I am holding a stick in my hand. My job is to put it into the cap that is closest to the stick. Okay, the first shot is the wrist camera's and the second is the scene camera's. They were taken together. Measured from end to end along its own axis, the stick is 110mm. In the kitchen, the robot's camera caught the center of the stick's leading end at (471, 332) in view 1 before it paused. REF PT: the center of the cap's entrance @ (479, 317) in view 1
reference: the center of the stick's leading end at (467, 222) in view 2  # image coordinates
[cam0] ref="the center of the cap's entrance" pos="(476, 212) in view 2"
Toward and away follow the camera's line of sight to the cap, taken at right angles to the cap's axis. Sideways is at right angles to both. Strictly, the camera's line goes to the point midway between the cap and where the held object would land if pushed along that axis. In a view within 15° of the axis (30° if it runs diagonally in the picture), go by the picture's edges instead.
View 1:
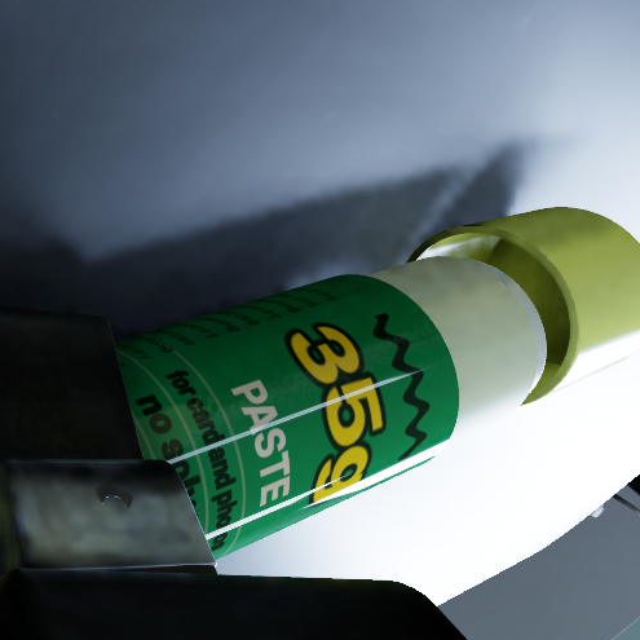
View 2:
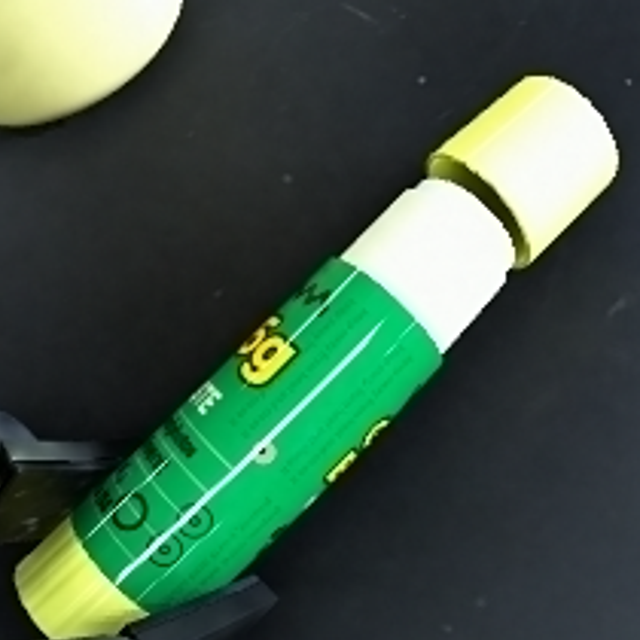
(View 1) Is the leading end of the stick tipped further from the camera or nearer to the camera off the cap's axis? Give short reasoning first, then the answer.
If it were straight, the stick would be seen about 32° from end-on
It's seen about 37° from end-on
Its tail end leans 37 - 32 = 5° further from the camera, so its leading end points nearer to the camera
Answer: nearer
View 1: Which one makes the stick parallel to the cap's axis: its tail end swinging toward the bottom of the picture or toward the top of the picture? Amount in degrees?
up, 1°
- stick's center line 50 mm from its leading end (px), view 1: (245, 417)
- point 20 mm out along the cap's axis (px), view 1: (408, 340)
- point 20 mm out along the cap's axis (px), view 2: (405, 274)
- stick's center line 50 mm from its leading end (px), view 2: (294, 406)
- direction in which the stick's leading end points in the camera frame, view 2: [0.69, -0.68, 0.24]
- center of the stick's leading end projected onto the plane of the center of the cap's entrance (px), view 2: (479, 211)
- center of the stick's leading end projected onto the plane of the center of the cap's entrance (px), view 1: (483, 328)
